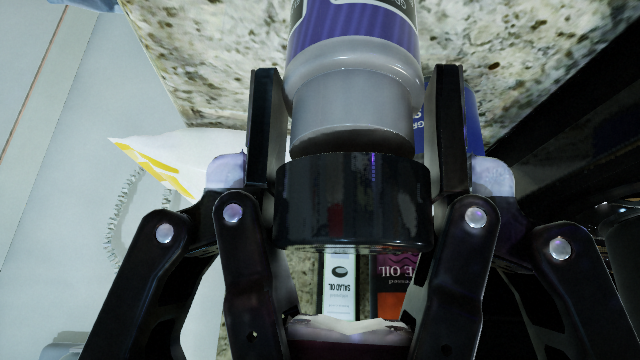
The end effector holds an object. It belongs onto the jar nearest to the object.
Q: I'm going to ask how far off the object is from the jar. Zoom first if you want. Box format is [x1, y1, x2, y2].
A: [230, 60, 500, 330]
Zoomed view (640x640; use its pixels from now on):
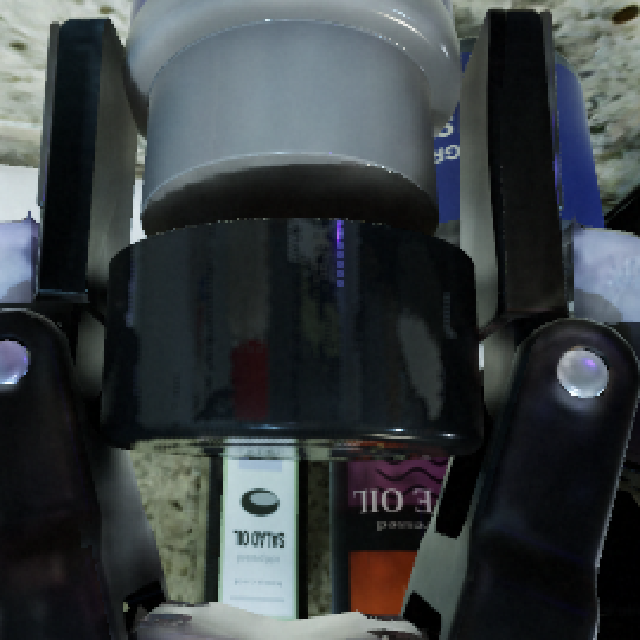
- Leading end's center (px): [287, 276]
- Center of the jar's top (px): [286, 231]
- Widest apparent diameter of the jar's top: 301 px
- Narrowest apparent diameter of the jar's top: 133 px
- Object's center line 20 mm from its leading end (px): [287, 438]
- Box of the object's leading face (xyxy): [108, 216, 474, 315]
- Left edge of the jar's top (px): [140, 231]
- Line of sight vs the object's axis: 74.6 degrees
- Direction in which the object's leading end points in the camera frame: [0.02, -0.97, 0.25]
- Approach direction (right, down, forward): [0.04, -0.92, 0.38]
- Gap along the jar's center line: 7 mm
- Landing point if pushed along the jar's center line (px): [288, 223]
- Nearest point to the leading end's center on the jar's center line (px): [286, 283]

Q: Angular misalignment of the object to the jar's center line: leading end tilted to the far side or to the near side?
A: Near side

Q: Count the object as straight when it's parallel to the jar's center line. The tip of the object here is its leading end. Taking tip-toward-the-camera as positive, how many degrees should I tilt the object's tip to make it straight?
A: -7.6 degrees

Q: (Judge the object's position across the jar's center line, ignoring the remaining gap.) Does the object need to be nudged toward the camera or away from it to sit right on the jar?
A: Away from it

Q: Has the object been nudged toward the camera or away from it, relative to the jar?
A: Toward it
